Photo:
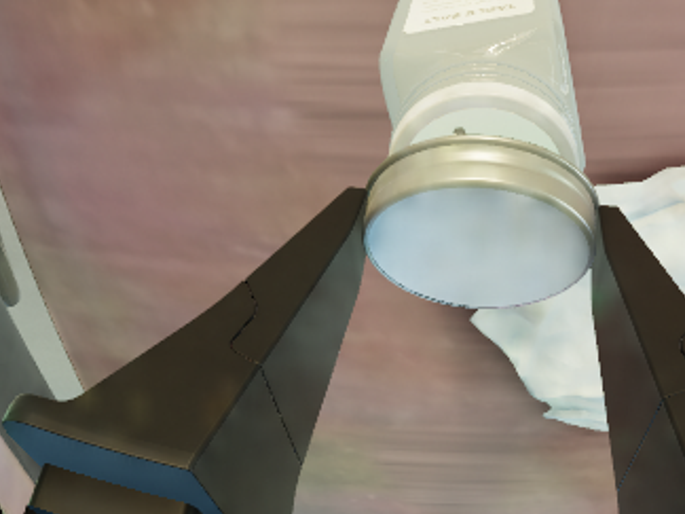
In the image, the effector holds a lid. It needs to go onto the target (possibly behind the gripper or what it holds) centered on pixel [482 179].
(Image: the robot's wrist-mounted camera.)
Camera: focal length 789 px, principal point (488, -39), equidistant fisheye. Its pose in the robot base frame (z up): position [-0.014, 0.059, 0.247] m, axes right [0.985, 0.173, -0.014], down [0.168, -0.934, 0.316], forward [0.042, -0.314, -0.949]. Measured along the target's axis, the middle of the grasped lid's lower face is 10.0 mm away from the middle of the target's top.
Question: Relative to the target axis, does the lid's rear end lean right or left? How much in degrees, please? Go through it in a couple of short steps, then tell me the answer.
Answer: Leading end at (481, 208)
10 mm back along its center line: (478, 251)
If it were straight, that would be at (480, 241)
The difference has a component of 1.6 px left
At about 5.53 px/mm, that's 1.6 / 5.53 = 0.3 mm
Its rear end leans asin(0.3 / 10) = 2° that way, so its leading end points right
Answer: 2 deg left
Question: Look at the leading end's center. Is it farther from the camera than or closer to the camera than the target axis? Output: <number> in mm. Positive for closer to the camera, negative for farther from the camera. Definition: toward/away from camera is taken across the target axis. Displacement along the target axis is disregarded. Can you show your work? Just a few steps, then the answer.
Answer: Leading end at (481, 208), target at (482, 179)
Gap along the axis ≈ 10.0 mm
Pushed straight on, it lands at (482, 179)
Its miss has a component of 0.2 px farther from the camera
Scale that way ≈ 4.06 px/mm
Offset = 0.2 / 4.06 = 0.0 mm
Answer: 0.0
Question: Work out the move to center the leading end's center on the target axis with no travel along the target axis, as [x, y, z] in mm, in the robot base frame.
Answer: [-0.1, 0.0, 0.0]
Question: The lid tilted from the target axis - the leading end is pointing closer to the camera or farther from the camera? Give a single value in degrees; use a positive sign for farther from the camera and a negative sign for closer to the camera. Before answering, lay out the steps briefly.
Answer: If it were straight, the lid would be seen about 36° from end-on
It's seen about 53° from end-on
Its rear end leans 53 - 36 = 17° farther from the camera, so its leading end points closer to the camera
Answer: -17
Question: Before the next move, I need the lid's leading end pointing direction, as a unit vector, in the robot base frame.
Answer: [-0.01, 0.29, -0.96]
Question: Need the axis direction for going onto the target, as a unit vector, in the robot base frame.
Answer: [0.00, 0.00, -1.00]
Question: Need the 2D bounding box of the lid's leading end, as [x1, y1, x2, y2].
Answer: [365, 130, 599, 270]
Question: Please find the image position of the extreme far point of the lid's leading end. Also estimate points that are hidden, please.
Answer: (480, 270)
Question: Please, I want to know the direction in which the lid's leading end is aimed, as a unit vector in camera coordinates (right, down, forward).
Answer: [0.05, -0.58, 0.81]
